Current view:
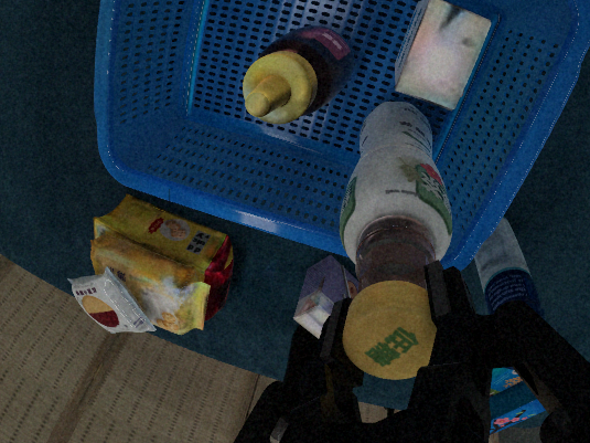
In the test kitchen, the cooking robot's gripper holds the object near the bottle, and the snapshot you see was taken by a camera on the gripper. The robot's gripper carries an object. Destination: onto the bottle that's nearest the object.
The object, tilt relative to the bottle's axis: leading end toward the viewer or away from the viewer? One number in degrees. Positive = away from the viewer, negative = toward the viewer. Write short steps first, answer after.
Leading end at (395, 320)
10 mm back along its center line: (393, 335)
If it were straight, that would be at (394, 338)
The difference has a component of 2.8 px toward the viewer
At about 1.54 px/mm, that's 2.8 / 1.54 = 1.8 mm
Its rear end leans asin(1.8 / 10) = 10° that way, so its leading end points away from the viewer
Answer: 10
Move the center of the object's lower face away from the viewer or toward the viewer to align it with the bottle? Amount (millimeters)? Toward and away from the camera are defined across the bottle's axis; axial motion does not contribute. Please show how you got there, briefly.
Leading end at (395, 320), bottle at (395, 289)
Gap along the axis ≈ 18.4 mm
Pushed straight on, it lands at (395, 290)
Its miss has a component of 0.9 px away from the viewer
Scale that way ≈ 1.57 px/mm
Offset = 0.9 / 1.57 = 0.6 mm
Answer: toward, 0.6 mm
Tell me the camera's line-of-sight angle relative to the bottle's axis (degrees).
44°
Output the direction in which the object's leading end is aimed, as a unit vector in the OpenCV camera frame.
[0.10, -0.43, 0.90]
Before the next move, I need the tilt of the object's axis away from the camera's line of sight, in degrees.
38°
